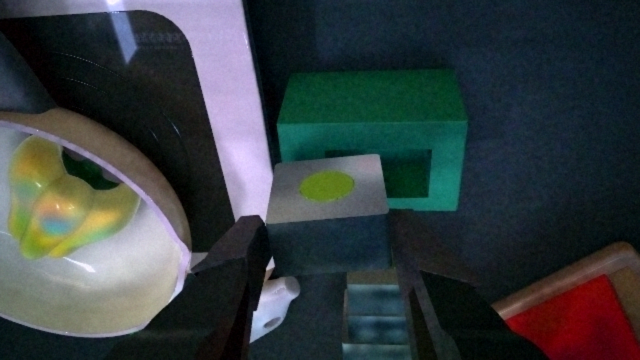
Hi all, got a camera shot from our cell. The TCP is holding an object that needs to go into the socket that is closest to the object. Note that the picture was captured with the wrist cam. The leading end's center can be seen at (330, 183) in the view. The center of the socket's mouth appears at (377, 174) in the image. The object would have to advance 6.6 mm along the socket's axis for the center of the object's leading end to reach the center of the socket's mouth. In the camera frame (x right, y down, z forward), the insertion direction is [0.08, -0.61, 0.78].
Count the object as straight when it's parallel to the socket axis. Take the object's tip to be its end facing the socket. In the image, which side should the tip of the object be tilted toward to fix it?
Right
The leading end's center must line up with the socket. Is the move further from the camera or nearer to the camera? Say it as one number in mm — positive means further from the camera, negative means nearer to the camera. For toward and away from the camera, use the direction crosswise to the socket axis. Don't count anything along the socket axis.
0
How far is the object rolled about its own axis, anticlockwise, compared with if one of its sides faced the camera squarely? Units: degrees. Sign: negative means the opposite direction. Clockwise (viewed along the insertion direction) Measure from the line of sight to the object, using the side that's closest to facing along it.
+6.0
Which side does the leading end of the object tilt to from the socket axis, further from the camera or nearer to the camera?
Further
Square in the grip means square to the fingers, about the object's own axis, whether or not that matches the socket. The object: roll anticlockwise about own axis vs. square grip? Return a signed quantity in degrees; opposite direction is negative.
+6.4
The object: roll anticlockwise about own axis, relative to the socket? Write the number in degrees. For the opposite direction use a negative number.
+3.0
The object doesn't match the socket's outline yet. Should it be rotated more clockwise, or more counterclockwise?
It should be rotated more clockwise.
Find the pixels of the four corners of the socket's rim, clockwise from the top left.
(324, 149), (432, 148), (428, 198), (328, 198)
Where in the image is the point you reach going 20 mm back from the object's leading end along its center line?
(330, 214)
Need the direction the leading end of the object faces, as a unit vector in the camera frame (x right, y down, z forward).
[0.02, -0.52, 0.85]
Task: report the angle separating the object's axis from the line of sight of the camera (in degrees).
32.0
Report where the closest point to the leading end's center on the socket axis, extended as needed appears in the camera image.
(377, 185)
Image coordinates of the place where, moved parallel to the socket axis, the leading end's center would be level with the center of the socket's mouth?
(331, 172)
